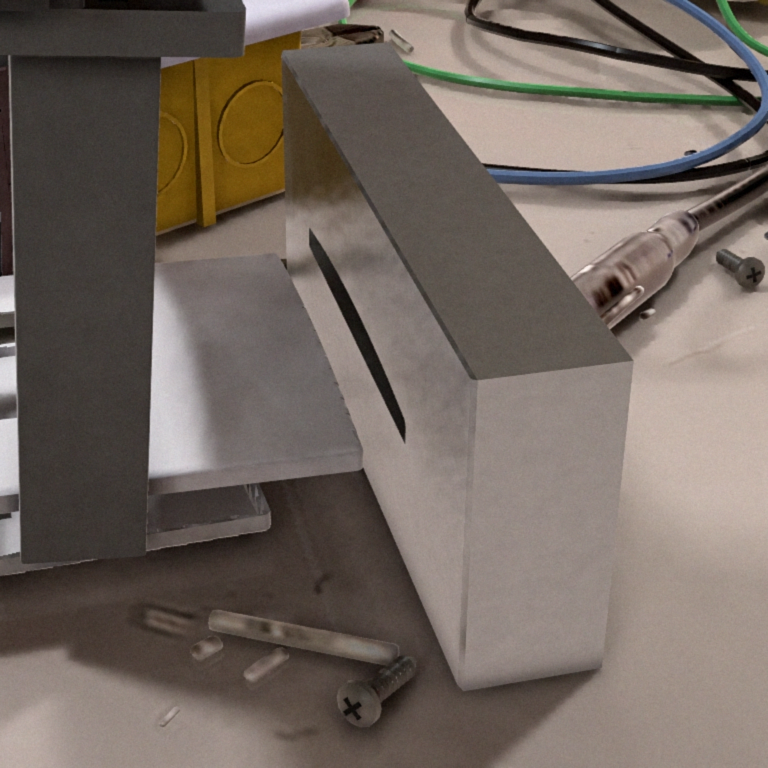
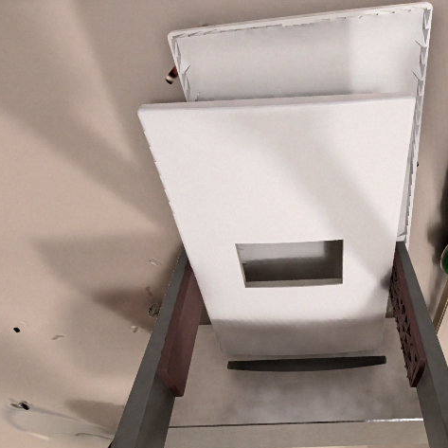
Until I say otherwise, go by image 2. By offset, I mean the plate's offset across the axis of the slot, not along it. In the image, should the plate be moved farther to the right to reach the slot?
Yes
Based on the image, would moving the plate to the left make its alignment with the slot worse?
Yes
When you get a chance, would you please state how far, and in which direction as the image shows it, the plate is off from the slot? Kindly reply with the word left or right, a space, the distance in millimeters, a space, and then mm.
left 2.0 mm
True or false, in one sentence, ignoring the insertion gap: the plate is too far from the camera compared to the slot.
True, it is too far from the camera.
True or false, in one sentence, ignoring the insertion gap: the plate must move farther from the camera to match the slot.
False, it must not move farther from the camera.
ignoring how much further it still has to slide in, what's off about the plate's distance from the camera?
it's too far
